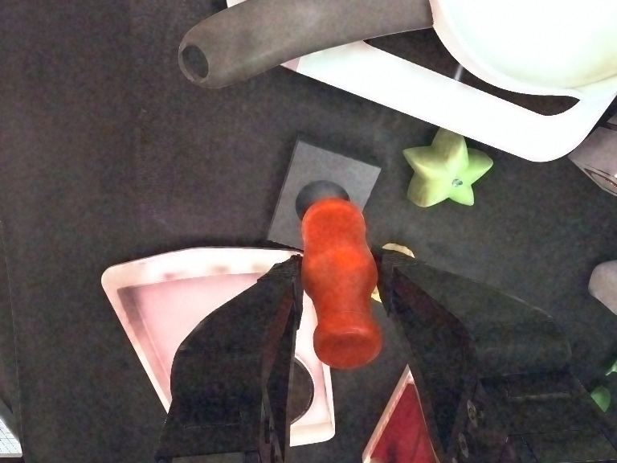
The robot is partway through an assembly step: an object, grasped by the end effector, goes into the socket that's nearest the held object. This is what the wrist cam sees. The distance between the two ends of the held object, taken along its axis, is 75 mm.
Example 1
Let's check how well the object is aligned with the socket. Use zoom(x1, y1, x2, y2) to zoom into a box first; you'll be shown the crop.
zoom(170, 130, 460, 420)
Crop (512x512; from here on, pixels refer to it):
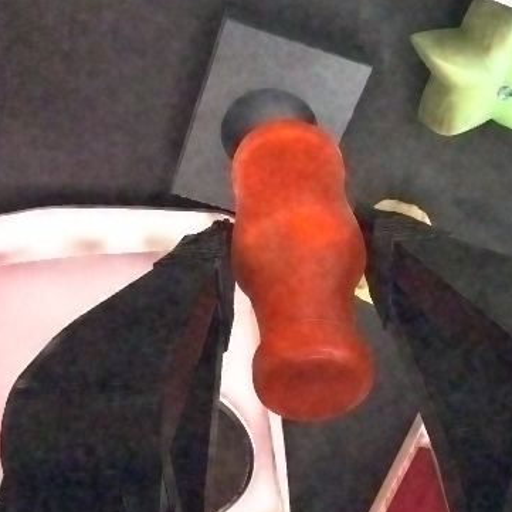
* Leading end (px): (287, 164)
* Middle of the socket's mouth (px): (269, 133)
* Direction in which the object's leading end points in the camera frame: [-0.01, -0.53, 0.85]
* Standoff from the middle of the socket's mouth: 29.8 mm
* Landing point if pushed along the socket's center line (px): (282, 121)

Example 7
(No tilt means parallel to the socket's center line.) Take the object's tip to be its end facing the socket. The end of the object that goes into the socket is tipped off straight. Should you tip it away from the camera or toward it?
away

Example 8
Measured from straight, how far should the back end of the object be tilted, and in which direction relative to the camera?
3.8°, toward the camera

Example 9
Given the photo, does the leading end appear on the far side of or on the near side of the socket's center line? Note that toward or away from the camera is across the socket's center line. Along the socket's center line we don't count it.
Near side
